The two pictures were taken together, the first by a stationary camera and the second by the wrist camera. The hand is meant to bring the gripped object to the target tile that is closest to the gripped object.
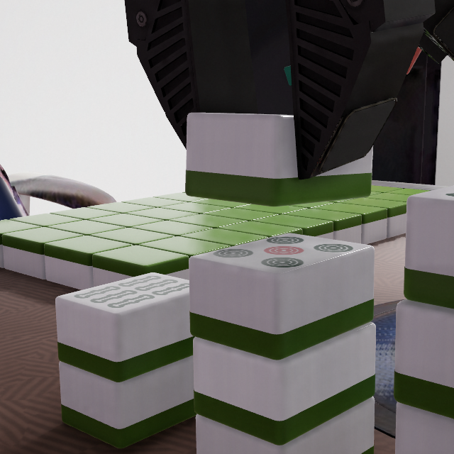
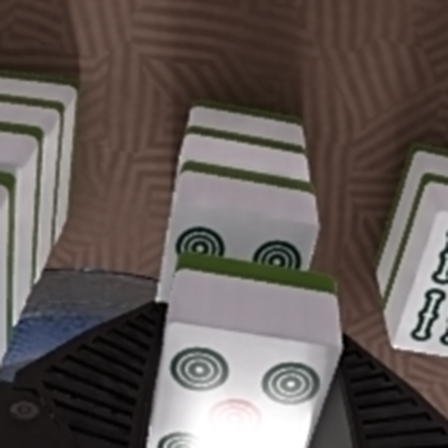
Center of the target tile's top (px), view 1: (283, 250)
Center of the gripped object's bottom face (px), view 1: (280, 196)
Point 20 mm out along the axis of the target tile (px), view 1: (283, 185)
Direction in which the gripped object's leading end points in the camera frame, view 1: [-0.03, 0.99, 0.14]
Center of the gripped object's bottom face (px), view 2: (239, 344)
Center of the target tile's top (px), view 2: (229, 297)
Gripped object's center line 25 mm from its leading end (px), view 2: (235, 419)
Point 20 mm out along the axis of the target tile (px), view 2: (227, 344)
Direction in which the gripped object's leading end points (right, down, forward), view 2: [0.05, -0.65, 0.76]
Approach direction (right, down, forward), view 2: [0.04, -0.60, 0.80]
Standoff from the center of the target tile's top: 16.0 mm
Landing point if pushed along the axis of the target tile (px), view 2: (240, 307)
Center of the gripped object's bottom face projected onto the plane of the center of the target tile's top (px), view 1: (280, 247)
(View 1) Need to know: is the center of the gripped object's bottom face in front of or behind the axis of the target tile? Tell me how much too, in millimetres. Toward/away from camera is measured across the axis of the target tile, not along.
Behind, 3.9 mm
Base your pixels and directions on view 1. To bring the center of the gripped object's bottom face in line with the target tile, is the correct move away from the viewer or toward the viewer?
Toward
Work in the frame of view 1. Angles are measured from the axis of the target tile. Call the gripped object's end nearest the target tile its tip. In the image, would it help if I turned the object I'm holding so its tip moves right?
Yes
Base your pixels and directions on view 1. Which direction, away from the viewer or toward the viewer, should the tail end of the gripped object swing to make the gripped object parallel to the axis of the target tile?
Toward
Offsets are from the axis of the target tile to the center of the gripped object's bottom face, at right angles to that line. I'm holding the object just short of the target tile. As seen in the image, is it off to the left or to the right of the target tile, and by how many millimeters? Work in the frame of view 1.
To the left, 1.1 mm
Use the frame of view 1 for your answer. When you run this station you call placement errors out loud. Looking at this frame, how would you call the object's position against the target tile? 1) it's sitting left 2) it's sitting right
1
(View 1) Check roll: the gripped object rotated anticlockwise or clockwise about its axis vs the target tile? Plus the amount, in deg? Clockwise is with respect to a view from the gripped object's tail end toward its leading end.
0°
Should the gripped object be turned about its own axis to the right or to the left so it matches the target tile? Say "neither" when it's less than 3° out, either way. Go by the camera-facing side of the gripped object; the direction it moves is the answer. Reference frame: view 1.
neither
